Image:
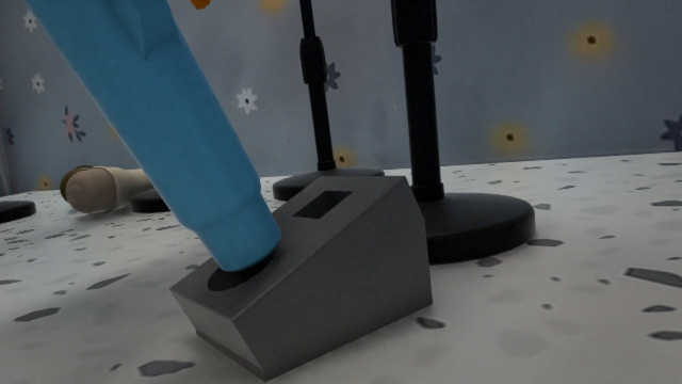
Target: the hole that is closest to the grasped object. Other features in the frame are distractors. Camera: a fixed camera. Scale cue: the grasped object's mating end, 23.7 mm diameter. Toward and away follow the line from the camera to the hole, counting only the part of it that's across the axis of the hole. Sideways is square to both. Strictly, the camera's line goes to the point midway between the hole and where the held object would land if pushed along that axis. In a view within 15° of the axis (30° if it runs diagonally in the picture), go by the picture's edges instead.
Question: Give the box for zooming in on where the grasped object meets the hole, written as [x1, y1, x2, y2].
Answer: [90, 4, 470, 384]
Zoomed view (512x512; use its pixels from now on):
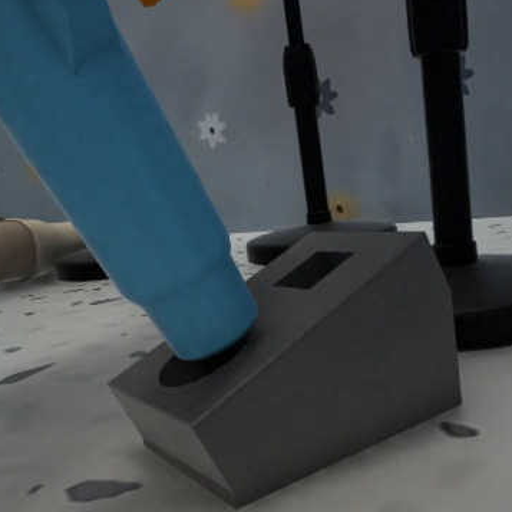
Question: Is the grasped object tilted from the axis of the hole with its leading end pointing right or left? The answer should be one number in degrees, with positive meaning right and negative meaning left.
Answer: 1
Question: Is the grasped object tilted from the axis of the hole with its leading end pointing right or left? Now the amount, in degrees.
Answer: Right, 1°
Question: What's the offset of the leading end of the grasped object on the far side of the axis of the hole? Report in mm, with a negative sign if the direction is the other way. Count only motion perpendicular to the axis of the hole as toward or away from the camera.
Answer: -3.9
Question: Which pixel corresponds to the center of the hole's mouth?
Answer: (205, 353)
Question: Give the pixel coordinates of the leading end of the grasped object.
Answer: (220, 335)
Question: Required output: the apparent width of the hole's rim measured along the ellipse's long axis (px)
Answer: 106 px
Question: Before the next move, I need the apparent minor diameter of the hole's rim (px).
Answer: 38 px
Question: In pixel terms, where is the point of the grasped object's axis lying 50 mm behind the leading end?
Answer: (110, 156)
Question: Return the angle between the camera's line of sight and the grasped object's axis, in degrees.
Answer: 69°
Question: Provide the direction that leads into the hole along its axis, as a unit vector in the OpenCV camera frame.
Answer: [0.42, 0.85, 0.33]
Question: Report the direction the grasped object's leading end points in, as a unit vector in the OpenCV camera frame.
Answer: [0.44, 0.84, 0.34]
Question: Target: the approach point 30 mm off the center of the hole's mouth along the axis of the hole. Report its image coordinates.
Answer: (144, 252)
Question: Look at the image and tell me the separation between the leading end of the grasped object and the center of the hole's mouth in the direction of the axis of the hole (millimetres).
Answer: 3.6 mm
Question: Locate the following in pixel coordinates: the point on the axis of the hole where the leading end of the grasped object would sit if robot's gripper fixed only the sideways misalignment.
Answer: (198, 341)
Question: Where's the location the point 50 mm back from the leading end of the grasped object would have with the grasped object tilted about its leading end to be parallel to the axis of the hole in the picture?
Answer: (114, 154)
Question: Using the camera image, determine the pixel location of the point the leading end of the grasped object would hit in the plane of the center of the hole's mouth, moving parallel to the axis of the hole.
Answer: (227, 346)
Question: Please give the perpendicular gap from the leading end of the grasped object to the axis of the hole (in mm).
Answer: 6.7 mm
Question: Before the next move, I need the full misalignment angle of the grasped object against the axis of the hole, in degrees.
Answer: 1°
